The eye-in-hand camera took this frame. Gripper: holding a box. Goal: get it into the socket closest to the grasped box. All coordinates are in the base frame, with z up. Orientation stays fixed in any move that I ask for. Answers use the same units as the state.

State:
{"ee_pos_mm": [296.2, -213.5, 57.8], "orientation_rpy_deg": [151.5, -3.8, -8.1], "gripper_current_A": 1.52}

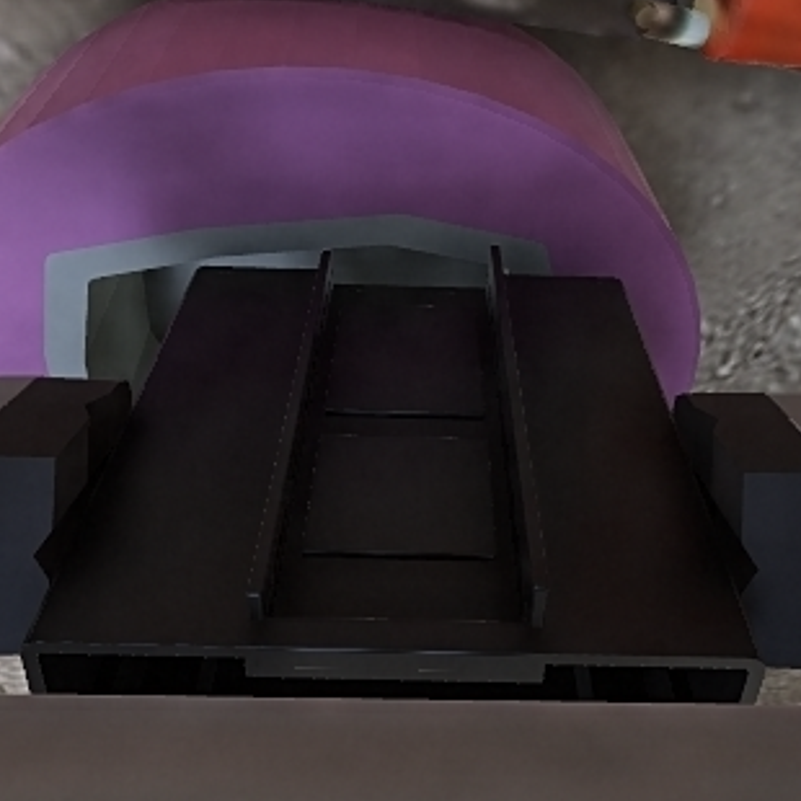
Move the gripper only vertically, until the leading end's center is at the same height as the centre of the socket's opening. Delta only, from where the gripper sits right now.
[0.0, 0.0, -8.3]

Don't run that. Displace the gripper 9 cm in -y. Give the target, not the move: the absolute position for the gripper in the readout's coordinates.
[296.2, -303.5, 57.8]
